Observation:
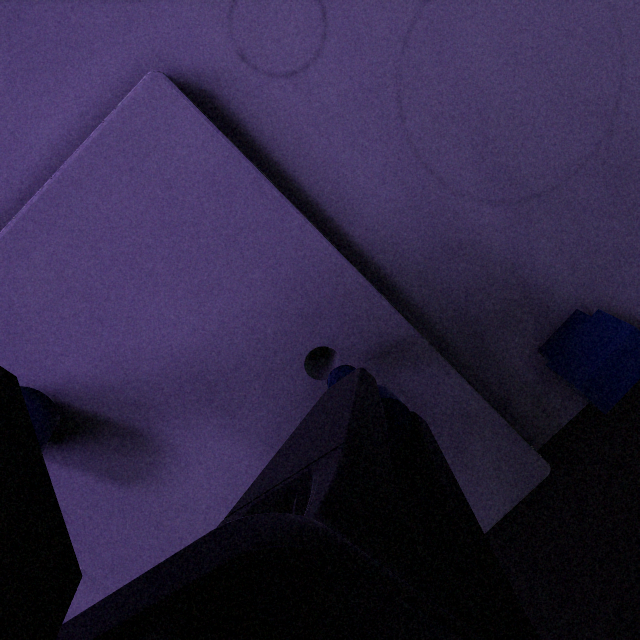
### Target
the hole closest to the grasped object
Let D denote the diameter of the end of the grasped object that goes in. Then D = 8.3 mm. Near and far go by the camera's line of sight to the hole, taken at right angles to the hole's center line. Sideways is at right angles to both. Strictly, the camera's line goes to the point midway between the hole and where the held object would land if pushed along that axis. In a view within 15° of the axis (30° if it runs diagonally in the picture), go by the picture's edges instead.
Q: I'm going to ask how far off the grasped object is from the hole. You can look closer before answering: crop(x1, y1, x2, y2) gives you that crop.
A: crop(300, 310, 400, 410)
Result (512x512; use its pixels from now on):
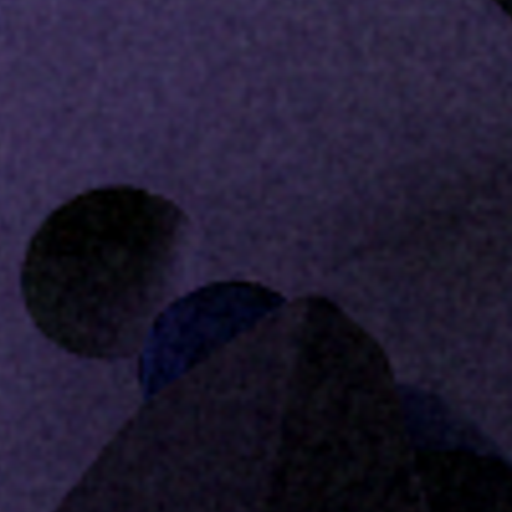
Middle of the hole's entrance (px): x=115, y=274
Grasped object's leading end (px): x=221, y=358
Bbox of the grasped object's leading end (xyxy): [136, 274, 305, 442]
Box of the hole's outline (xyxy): [24, 188, 204, 359]
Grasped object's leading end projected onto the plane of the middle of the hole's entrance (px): x=176, y=276
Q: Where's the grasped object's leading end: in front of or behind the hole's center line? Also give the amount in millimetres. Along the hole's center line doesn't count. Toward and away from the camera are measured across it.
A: Behind, 2 mm
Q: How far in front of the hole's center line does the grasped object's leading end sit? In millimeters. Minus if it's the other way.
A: -2
